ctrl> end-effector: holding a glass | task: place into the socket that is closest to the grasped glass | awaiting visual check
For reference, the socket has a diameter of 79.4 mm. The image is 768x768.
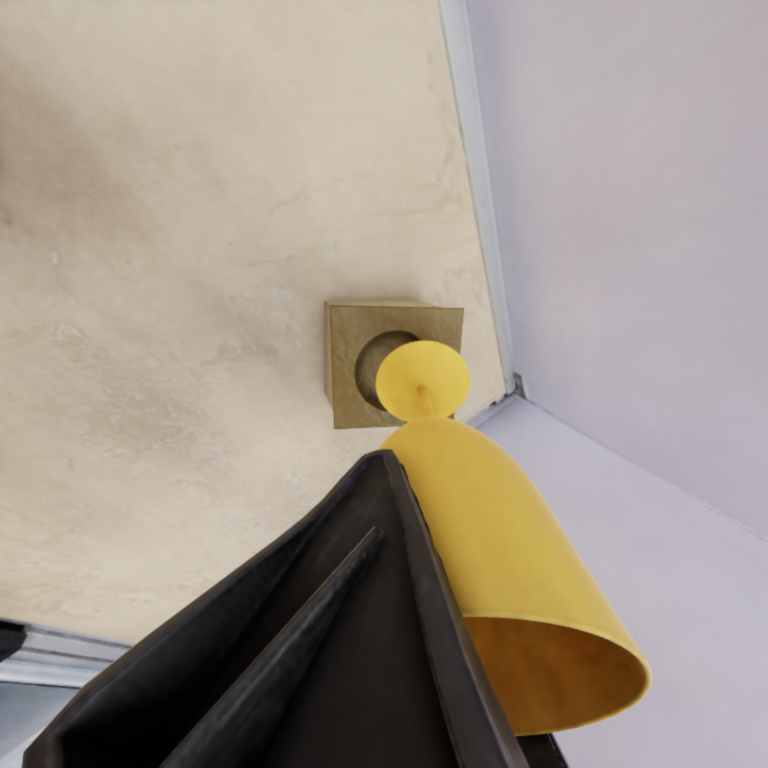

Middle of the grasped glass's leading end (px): [422, 384]
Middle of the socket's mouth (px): [396, 372]
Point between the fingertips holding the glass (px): [446, 528]
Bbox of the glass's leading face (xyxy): [376, 340, 469, 422]
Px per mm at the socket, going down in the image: 1.0
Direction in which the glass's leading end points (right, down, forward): [0.06, -0.48, 0.88]
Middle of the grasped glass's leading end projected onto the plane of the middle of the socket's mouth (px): [410, 374]
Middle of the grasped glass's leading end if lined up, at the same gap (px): [405, 383]

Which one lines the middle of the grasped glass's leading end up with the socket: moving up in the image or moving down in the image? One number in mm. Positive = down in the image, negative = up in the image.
-1.8

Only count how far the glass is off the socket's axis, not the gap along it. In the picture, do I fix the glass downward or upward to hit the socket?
Fix it upward in the picture.

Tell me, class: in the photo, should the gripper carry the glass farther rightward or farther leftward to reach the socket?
It should carry it farther leftward.

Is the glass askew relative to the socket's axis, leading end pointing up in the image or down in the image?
Up

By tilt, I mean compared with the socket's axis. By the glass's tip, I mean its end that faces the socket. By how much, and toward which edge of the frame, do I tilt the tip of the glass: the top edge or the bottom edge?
14° toward the bottom edge

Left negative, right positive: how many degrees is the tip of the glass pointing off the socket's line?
12°

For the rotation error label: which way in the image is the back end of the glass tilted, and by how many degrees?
Left, 12°
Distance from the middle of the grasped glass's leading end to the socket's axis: 13.8 mm
